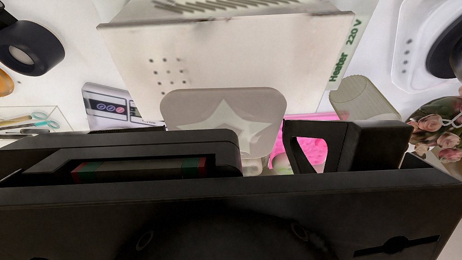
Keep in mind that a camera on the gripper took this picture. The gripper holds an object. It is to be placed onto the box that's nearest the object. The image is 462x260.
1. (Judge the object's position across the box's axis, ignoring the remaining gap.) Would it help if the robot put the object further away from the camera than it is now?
No

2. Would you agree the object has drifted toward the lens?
No

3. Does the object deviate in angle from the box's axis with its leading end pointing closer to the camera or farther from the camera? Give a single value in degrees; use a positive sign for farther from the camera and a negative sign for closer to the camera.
-4

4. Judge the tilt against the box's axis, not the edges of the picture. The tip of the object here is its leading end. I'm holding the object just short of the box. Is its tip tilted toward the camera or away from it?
Toward the camera.

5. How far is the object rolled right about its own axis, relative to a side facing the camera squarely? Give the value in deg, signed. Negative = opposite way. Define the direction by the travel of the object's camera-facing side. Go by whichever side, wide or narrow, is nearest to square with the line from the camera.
-1

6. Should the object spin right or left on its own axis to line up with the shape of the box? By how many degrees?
Left, 2 deg

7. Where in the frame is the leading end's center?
(224, 126)

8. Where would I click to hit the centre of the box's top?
(228, 79)

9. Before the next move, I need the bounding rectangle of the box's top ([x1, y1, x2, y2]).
[92, 13, 358, 122]

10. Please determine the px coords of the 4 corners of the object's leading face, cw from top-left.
(156, 88), (288, 85), (268, 151), (182, 154)

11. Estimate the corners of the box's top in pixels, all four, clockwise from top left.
(92, 25), (358, 13), (316, 113), (143, 122)

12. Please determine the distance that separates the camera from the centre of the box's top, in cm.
15.0 cm

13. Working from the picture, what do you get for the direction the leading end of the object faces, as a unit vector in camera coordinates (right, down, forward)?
[-0.04, -0.80, 0.60]

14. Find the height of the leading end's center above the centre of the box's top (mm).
29.3 mm

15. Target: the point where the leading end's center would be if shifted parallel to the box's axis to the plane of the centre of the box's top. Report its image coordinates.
(224, 100)
